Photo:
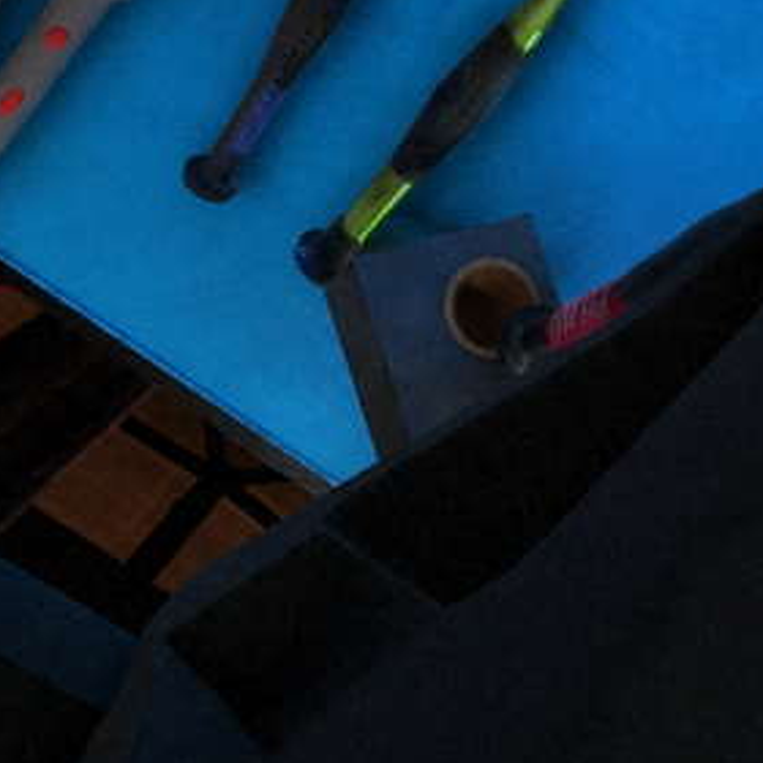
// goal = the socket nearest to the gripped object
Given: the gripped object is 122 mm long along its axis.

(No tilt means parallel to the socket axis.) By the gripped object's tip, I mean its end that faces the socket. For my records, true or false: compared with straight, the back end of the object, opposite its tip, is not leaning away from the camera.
False
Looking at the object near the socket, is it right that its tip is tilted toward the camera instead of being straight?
Yes
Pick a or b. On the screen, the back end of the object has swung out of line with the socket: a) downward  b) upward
b
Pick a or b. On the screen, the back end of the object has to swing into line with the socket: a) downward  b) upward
a
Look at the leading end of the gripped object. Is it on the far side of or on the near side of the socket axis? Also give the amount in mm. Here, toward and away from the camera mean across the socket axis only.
far side, 1.8 mm
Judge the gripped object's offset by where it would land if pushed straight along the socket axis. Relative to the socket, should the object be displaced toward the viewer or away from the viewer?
Toward the viewer
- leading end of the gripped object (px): (527, 346)
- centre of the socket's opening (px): (494, 307)
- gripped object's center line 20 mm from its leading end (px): (576, 324)
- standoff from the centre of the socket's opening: 3.6 mm
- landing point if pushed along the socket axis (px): (521, 348)
